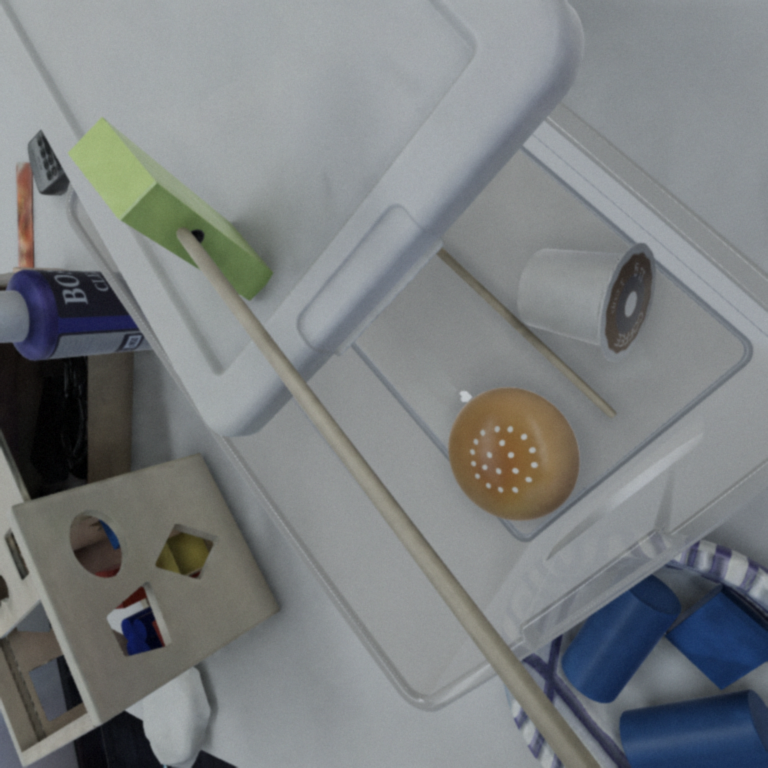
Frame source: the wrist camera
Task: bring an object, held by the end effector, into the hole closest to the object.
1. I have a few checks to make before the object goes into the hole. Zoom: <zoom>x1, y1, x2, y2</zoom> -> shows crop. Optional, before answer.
<zoom>130, 180, 230, 280</zoom>
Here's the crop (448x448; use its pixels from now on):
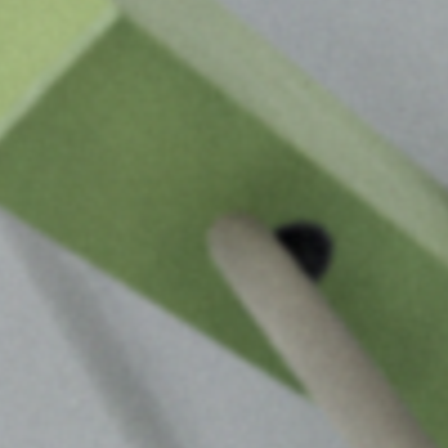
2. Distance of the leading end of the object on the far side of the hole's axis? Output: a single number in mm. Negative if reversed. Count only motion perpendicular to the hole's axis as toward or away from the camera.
-7.7
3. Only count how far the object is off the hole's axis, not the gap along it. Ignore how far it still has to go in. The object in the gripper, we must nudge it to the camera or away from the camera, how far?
Away from the camera, 7.7 mm.
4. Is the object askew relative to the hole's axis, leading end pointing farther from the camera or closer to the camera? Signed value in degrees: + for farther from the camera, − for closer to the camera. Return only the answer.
2
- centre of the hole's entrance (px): (288, 262)
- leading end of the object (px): (230, 230)
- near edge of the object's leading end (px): (215, 212)
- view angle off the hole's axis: 49°
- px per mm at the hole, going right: 14.0
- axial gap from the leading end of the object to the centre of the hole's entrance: 1.5 mm
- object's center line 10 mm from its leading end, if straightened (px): (306, 322)
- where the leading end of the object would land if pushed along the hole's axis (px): (219, 216)
